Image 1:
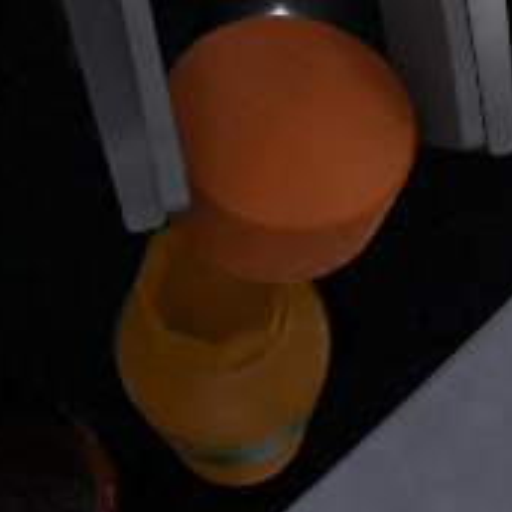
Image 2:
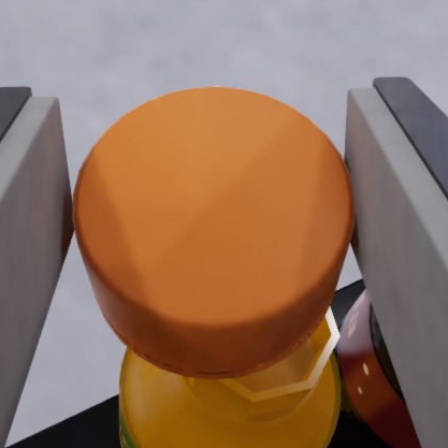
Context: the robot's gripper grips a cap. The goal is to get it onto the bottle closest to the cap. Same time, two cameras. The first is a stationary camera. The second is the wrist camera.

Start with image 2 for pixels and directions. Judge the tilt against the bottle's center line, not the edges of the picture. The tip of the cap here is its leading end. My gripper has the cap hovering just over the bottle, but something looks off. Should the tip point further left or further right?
Further left.

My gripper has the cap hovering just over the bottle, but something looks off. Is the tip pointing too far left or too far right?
Too far right.

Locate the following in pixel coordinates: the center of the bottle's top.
(262, 322)

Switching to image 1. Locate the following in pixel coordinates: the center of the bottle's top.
(211, 278)

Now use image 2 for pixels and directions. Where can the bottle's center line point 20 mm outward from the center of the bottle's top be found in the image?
(285, 277)

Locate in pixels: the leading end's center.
(215, 260)

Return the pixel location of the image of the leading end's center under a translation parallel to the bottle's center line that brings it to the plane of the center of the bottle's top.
(196, 331)

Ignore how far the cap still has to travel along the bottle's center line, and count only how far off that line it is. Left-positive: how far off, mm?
10 mm

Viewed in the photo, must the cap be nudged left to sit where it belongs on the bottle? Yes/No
No

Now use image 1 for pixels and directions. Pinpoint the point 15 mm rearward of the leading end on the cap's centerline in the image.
(288, 122)

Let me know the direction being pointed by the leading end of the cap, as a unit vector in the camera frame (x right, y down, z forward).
[-0.06, 0.22, 0.97]

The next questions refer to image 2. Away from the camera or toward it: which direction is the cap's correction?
Away from the camera.

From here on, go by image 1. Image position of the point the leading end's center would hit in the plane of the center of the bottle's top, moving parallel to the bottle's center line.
(271, 252)

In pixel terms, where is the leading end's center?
(273, 176)

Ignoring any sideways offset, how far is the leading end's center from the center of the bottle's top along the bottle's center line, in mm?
29 mm

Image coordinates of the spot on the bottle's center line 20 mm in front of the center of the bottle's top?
(202, 233)

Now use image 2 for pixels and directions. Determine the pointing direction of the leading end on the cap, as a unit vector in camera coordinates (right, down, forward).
[-0.04, 0.51, 0.86]

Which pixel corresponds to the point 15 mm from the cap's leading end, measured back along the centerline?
(215, 203)
